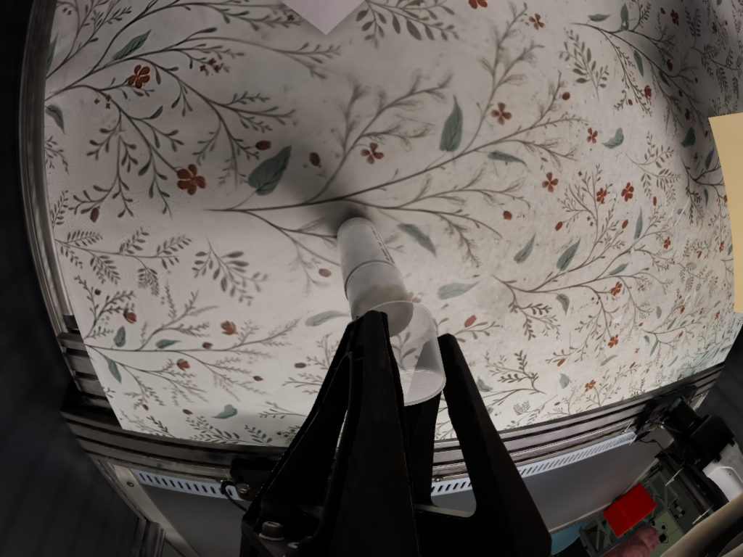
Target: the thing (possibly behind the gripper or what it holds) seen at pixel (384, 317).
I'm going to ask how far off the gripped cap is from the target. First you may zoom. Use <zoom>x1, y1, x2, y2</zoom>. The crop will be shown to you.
<zoom>320, 270, 460, 410</zoom>
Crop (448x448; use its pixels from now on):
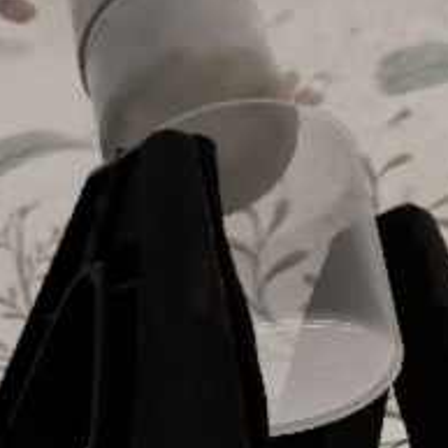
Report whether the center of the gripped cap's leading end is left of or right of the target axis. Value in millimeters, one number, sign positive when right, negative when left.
2.7
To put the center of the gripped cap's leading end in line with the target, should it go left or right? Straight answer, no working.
Left
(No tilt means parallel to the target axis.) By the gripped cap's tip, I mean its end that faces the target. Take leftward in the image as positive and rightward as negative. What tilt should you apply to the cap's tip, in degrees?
9°
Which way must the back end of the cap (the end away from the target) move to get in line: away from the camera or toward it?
Toward it
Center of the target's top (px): (207, 152)
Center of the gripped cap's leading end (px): (241, 177)
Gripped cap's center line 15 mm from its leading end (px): (260, 295)
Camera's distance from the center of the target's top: 11.9 cm
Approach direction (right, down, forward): [-0.15, -0.43, 0.89]
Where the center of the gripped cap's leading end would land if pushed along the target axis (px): (231, 148)
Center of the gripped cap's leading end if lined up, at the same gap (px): (216, 181)
